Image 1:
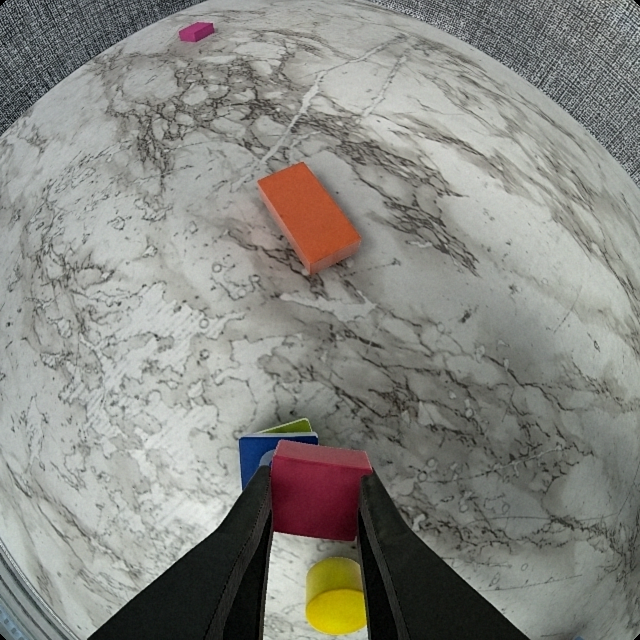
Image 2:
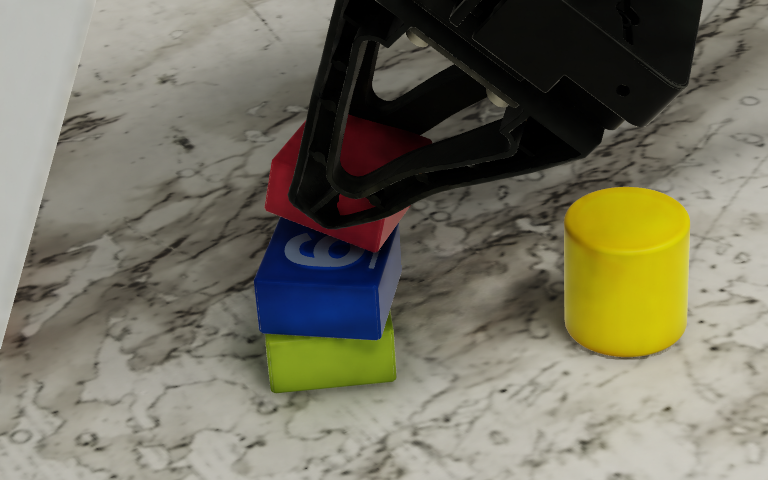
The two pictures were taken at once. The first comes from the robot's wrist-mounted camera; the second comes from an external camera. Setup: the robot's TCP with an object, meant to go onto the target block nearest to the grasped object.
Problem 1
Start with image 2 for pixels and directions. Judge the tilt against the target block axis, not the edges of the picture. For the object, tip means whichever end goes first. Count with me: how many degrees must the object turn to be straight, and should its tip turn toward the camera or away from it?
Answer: 6 degrees, toward the camera.
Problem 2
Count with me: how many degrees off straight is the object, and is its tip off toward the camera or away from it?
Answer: 6 degrees, away from the camera.
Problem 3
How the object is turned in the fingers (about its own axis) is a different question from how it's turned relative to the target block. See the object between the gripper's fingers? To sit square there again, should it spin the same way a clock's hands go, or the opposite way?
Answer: It should spin the opposite way to a clock's hands, by 10°.
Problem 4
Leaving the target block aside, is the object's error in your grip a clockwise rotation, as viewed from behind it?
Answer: Yes
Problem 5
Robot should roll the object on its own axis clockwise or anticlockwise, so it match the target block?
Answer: anticlockwise
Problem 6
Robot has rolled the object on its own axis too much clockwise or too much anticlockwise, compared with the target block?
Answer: clockwise
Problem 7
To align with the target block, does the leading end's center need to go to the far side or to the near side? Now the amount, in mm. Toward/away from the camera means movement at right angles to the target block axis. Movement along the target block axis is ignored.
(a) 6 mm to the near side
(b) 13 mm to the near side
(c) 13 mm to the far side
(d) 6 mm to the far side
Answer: b
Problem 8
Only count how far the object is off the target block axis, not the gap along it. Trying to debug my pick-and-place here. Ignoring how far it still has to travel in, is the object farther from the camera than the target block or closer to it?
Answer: Farther
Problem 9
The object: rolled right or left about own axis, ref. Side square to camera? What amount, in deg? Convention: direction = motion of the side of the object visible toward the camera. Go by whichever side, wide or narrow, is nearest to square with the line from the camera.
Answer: 17 degrees left
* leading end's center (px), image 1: [316, 481]
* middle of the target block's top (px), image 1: [279, 475]
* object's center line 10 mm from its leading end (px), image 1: [316, 495]
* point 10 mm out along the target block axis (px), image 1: [277, 481]
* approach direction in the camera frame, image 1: [-0.03, 0.25, 0.97]
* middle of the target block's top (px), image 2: [327, 248]
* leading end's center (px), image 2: [344, 200]
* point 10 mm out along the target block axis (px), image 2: [324, 212]
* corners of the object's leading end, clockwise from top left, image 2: [314, 148], [423, 189], [376, 255], [262, 211]
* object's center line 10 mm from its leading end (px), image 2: [350, 167]
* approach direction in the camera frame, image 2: [0.05, 0.84, 0.54]
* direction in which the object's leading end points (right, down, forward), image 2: [-0.16, 0.78, 0.61]
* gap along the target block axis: 5 mm
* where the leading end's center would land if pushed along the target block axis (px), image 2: [345, 218]
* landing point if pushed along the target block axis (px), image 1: [316, 478]
